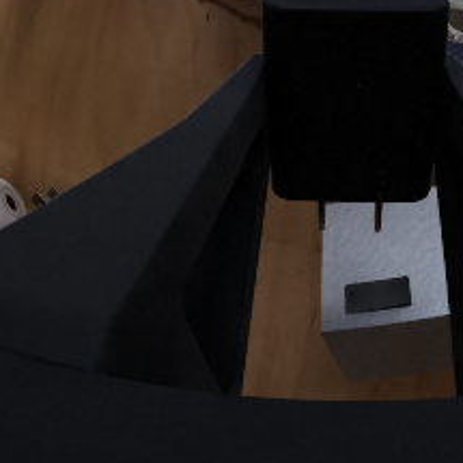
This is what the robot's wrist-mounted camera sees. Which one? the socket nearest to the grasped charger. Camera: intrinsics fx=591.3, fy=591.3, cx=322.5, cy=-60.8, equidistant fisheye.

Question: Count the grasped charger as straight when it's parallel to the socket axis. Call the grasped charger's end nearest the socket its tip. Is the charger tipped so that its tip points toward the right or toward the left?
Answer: Its tip points toward the left.

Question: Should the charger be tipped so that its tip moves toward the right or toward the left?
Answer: Its tip should move toward the right.

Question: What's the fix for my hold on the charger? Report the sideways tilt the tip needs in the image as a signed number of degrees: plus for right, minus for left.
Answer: 14°

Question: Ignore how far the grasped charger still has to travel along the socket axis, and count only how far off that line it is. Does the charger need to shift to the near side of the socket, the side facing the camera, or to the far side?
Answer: far

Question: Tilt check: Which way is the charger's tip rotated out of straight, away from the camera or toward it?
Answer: The tip is rotated 3° toward the camera.

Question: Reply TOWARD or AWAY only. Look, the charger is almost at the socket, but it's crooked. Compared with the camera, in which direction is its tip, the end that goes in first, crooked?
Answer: TOWARD

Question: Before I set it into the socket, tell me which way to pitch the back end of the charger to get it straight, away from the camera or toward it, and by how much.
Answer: Toward the camera by 3°
